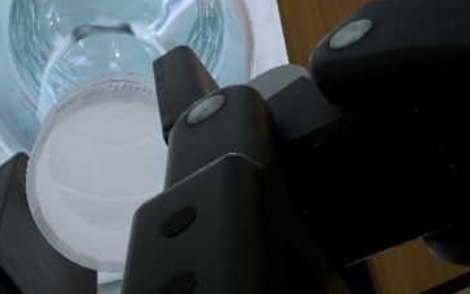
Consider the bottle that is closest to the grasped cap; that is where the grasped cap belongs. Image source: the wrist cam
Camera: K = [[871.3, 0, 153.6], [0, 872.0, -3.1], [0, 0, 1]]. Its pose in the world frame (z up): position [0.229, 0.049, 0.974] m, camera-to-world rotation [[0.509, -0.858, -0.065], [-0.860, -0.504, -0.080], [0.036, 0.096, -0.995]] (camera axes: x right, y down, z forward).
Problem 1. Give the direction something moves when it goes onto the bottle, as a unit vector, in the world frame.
[0.00, 0.00, -1.00]
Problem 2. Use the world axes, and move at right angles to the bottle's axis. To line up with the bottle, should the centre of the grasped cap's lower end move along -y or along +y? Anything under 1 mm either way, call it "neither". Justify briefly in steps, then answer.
Move right ≈ -1.9 mm, along [0.51, -0.86, 0.00]
Move toward the bottom of the picture ≈ -7.9 mm, along [-0.86, -0.51, 0.00]
y: -1.9 × -0.86 + -7.9 × -0.51 = 5.7 mm
=> +y
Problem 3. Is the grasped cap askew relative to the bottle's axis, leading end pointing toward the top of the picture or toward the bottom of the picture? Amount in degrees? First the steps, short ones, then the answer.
Leading end at (122, 159)
10 mm back along its center line: (118, 176)
If it were straight, that would be at (122, 178)
The difference has a component of 1.3 px toward the top of the picture
At about 6.49 px/mm, that's 1.3 / 6.49 = 0.2 mm
Its tail end leans asin(0.2 / 10) = 1° that way, so its leading end points toward the bottom of the picture
=> Down, 1°
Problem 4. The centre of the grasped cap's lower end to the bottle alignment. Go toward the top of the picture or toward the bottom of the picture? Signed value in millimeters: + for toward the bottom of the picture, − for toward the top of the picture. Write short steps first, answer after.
Leading end at (122, 159), bottle at (110, 103)
Gap along the axis ≈ 6.0 mm
Pushed straight on, it lands at (122, 149)
Its miss has a component of 45.9 px toward the bottom of the picture
Scale that way ≈ 5.84 px/mm
Offset = 45.9 / 5.84 = 7.9 mm
=> -7.9
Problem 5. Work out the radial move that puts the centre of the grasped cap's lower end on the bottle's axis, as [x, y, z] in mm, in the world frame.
[5.8, 5.6, 0.0]
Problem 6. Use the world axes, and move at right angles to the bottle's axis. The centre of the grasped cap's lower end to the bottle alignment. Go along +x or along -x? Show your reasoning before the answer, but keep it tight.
Move right ≈ -1.9 mm, along [0.51, -0.86, 0.00]
Move toward the bottom of the picture ≈ -7.9 mm, along [-0.86, -0.51, 0.00]
x: -1.9 × 0.51 + -7.9 × -0.86 = 5.8 mm
=> +x
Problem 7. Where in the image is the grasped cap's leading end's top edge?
(122, 72)
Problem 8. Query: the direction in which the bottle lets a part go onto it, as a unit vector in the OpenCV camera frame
[-0.04, -0.10, 0.99]
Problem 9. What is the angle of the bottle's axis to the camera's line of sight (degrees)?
12°
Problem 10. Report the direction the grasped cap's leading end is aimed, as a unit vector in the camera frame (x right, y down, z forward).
[0.02, -0.08, 1.00]
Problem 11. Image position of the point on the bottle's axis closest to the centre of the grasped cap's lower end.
(110, 111)
